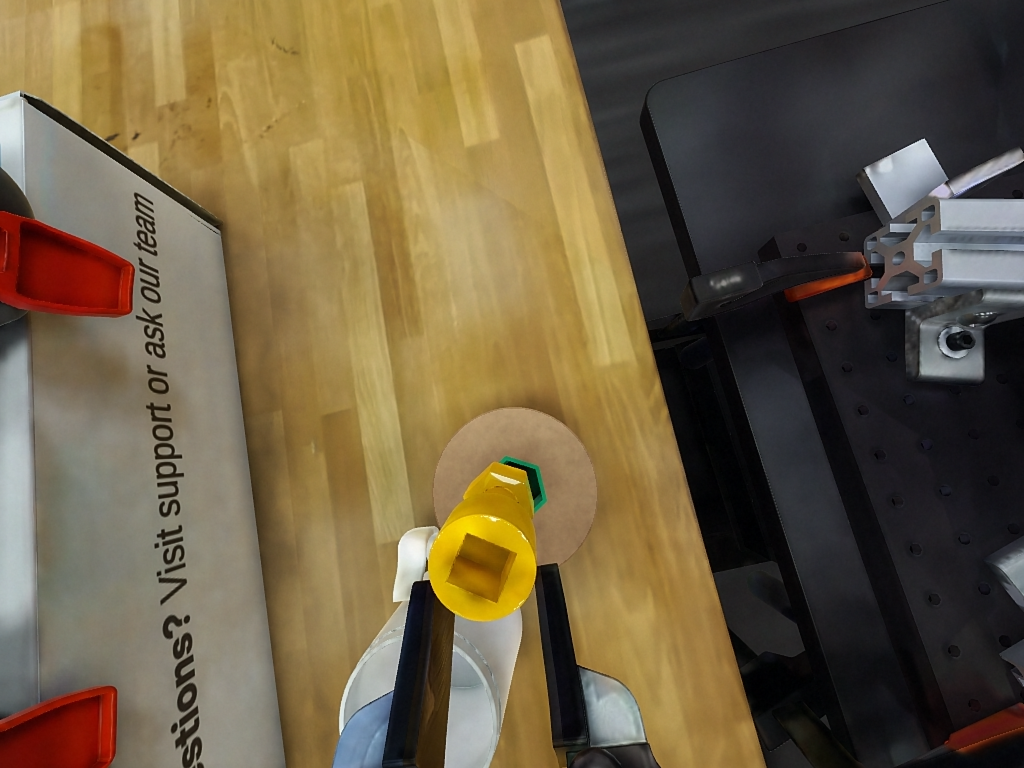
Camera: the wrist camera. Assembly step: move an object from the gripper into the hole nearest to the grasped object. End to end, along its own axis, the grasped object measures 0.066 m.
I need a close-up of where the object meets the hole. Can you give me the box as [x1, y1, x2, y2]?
[390, 390, 600, 600]
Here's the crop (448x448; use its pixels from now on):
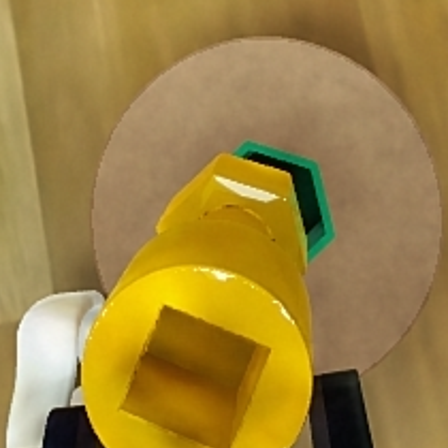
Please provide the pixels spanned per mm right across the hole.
4.2
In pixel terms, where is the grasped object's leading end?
(238, 220)
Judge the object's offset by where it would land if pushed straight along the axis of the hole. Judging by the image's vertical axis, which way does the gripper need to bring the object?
Down
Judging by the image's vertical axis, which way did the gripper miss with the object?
Up
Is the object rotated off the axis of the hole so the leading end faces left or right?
Left
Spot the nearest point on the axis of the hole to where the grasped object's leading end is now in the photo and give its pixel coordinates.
(253, 229)
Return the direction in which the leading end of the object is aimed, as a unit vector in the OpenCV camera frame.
[0.05, -0.01, 1.00]
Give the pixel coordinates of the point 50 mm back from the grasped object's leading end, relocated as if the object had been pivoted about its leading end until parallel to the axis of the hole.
(200, 264)
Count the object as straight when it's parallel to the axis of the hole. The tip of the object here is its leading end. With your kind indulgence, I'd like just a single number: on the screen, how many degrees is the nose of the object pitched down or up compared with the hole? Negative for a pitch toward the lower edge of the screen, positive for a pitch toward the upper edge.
+10°
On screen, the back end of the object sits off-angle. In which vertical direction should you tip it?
Up
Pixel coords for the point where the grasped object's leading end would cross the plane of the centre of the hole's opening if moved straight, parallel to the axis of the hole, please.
(251, 206)
